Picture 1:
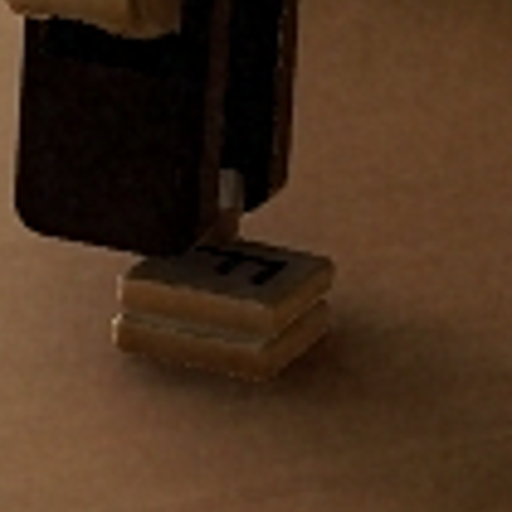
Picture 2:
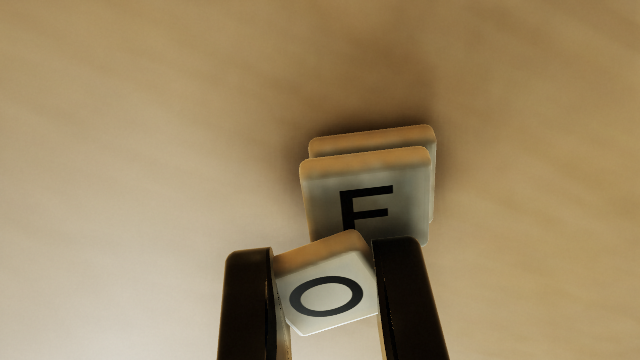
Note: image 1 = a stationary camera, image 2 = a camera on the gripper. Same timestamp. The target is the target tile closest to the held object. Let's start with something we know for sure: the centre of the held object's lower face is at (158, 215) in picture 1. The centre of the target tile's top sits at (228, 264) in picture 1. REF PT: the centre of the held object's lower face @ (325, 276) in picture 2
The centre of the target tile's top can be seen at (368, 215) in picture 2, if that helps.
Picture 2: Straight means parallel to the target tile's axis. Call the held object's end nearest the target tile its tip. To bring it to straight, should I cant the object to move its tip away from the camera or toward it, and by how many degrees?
Tip away from the camera, 3°
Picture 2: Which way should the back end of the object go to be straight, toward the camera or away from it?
Toward the camera, by 3°.
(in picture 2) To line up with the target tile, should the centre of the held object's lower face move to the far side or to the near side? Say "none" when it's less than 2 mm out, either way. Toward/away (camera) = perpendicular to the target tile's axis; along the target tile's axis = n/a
Near side
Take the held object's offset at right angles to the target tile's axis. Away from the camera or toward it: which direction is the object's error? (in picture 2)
Away from the camera.
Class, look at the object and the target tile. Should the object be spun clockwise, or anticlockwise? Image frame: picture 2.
clockwise
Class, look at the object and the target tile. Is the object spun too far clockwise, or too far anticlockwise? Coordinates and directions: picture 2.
anticlockwise
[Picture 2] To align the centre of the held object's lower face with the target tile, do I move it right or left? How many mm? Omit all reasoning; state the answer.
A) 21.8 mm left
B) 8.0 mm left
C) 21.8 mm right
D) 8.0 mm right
D
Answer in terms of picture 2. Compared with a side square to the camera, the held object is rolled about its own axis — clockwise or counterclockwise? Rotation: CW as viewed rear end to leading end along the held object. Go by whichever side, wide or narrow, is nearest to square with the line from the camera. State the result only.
Counterclockwise
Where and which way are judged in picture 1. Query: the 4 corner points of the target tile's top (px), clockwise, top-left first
(113, 273), (183, 223), (340, 255), (274, 307)
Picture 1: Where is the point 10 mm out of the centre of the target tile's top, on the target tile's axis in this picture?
(233, 179)
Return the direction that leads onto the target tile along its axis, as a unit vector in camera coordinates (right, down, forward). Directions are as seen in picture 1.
[-0.05, 0.95, 0.31]
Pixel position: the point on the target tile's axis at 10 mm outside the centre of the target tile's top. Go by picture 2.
(378, 267)
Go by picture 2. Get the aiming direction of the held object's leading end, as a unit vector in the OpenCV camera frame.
[-0.06, -0.70, 0.72]
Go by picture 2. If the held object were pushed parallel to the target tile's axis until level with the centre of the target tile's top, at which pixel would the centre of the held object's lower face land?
(324, 271)
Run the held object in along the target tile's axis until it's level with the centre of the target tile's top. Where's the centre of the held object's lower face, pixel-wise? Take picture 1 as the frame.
(157, 223)
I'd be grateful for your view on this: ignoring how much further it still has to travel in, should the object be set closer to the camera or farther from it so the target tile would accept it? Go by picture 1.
closer
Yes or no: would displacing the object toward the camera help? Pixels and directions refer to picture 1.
Yes
